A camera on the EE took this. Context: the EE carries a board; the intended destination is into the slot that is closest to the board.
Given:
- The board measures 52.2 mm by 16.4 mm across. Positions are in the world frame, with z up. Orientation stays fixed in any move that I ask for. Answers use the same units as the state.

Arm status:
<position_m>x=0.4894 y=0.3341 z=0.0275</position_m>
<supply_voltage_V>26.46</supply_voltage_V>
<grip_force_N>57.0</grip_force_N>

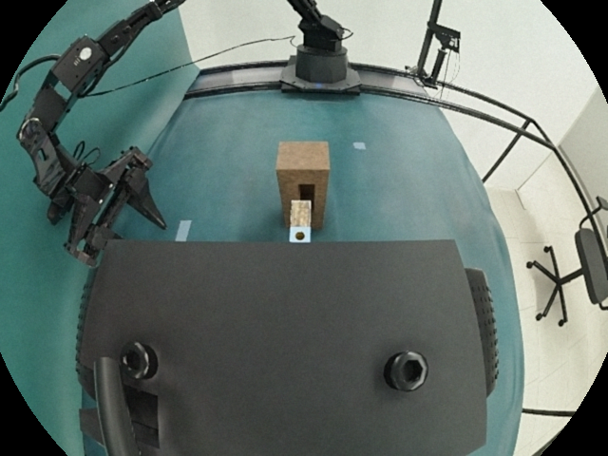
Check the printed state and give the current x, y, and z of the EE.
x=0.4894 y=0.3341 z=0.0275
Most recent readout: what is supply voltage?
26.46 V
